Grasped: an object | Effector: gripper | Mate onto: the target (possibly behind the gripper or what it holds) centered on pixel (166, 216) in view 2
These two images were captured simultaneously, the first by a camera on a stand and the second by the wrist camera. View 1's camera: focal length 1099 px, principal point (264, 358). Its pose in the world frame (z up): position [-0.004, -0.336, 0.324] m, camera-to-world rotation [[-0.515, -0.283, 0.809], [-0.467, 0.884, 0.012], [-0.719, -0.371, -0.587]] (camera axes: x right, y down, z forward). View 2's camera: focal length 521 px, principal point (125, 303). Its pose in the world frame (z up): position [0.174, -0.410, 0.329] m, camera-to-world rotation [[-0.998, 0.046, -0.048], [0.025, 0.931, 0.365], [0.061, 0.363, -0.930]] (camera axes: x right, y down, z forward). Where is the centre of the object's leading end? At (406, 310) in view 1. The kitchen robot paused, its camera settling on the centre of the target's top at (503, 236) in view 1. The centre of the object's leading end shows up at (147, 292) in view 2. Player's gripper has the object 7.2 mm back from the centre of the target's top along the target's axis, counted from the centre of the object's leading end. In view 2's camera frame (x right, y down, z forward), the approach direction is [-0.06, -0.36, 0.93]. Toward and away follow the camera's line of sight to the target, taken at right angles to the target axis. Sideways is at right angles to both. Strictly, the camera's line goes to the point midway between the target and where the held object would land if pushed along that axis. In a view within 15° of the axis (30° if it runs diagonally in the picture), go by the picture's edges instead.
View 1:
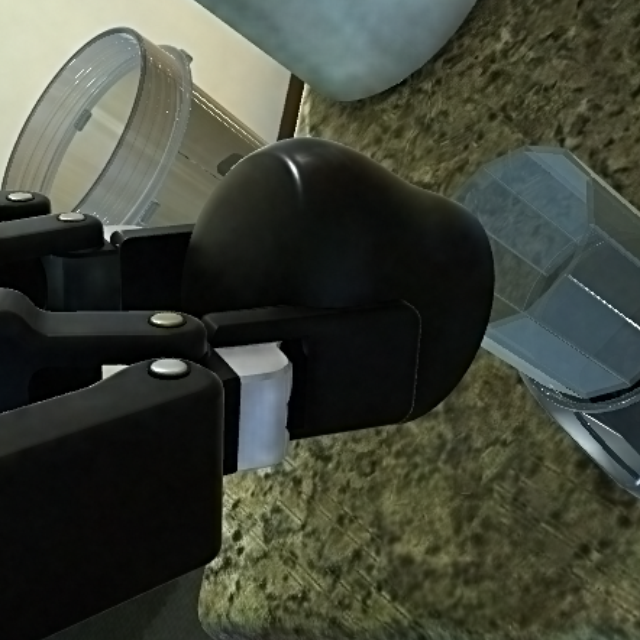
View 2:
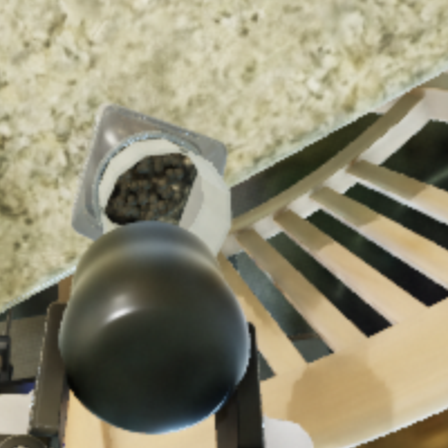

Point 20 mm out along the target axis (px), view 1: (439, 189)
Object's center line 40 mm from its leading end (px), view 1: (240, 251)
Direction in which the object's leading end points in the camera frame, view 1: [0.81, 0.24, 0.54]
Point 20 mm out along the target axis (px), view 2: (176, 232)
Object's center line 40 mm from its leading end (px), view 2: (156, 374)
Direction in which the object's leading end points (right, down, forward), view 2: [-0.02, -0.51, 0.86]
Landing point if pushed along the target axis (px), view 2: (145, 284)
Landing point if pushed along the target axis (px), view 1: (429, 324)

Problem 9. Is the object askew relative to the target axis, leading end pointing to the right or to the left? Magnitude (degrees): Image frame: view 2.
Right, 6°

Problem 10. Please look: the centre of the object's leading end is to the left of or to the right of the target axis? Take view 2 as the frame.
Left

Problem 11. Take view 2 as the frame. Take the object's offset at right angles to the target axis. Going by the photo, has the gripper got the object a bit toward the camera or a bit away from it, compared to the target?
A bit away from the camera, 17.4 mm.

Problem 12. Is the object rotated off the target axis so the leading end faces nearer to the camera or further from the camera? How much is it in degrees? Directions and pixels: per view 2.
Nearer, 8°

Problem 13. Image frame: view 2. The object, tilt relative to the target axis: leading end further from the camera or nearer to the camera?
Nearer
